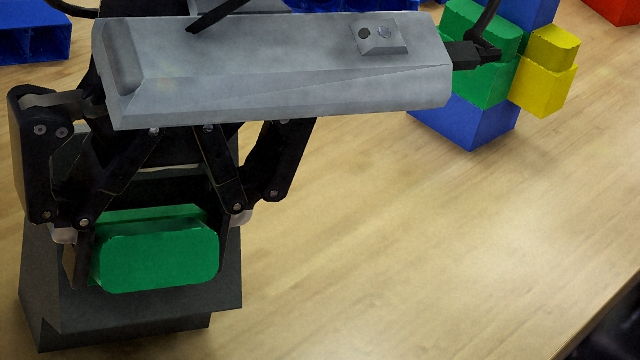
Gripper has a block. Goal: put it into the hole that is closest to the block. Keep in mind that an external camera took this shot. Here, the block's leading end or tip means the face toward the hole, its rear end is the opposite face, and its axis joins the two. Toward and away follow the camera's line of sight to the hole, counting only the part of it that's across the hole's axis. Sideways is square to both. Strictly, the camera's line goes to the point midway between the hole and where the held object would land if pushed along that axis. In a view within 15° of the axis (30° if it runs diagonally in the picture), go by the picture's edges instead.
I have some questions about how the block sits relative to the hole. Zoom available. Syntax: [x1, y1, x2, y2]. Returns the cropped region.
[0, 100, 260, 360]
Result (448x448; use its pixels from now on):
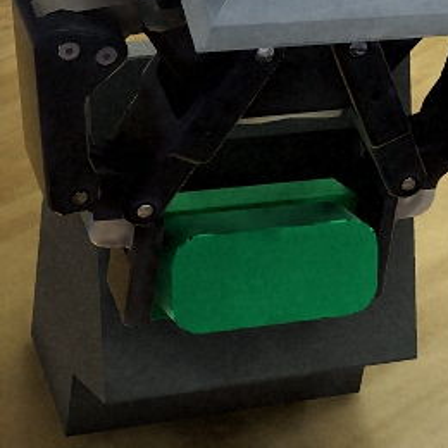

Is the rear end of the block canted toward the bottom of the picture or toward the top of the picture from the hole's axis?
down

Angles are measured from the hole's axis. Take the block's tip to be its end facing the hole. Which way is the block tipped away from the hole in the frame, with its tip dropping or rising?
rising

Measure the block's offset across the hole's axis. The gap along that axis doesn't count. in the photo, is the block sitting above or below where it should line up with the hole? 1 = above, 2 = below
2

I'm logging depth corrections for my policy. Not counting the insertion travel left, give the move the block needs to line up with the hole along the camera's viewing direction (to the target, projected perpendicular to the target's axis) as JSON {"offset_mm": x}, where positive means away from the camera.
{"offset_mm": 0.9}

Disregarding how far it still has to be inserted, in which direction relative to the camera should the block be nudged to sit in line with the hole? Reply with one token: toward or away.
away
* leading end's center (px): [233, 238]
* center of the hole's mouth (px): [253, 196]
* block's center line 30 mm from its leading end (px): [266, 266]
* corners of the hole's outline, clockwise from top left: [138, 146], [359, 127], [362, 244], [144, 269]
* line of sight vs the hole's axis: 21.5°
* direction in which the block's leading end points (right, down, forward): [-0.44, -0.22, 0.87]
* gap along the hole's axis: 4.1 mm
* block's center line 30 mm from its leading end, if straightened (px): [267, 258]
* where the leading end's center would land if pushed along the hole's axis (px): [228, 236]
